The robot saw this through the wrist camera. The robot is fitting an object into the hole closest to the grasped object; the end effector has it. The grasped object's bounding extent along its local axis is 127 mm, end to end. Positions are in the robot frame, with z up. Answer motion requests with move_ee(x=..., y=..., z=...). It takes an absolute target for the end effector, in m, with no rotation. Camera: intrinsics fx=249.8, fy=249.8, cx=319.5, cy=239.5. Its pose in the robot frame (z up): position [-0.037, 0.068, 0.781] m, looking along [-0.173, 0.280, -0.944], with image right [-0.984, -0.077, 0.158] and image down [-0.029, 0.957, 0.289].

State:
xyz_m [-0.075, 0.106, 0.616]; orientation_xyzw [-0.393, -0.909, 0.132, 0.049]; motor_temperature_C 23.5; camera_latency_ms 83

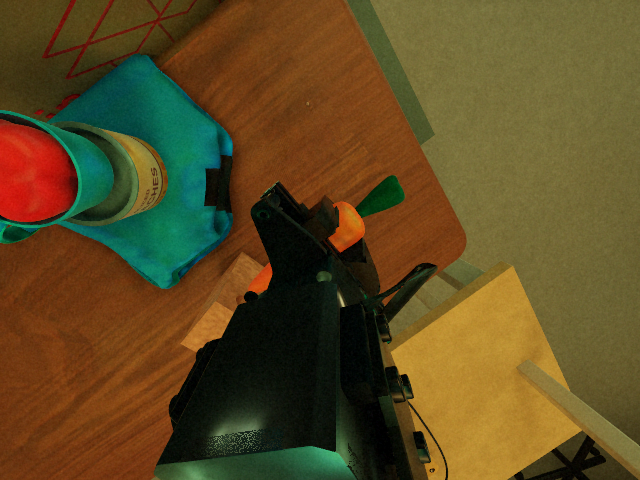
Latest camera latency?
83 ms

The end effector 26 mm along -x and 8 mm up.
move_ee(x=-0.101, y=0.106, z=0.624)
